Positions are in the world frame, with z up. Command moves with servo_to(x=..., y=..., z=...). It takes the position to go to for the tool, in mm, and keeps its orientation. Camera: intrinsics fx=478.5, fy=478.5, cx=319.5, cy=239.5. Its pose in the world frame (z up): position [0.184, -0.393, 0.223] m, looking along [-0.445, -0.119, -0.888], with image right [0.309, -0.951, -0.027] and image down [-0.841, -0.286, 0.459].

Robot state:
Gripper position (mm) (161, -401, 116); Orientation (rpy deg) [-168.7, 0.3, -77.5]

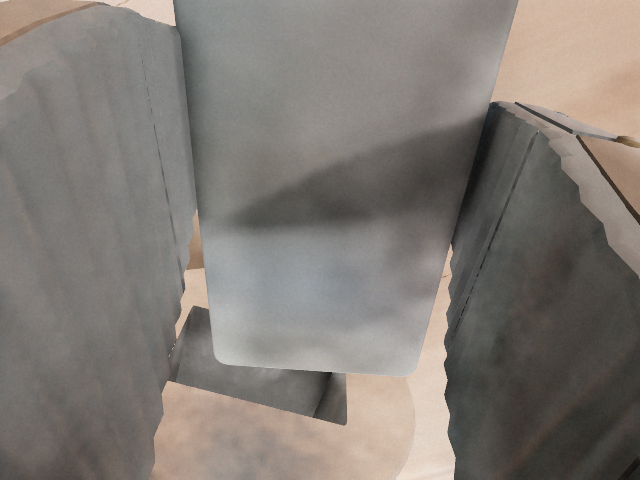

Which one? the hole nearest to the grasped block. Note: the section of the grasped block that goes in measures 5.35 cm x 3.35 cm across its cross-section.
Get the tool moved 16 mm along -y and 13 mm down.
servo_to(x=161, y=-417, z=103)
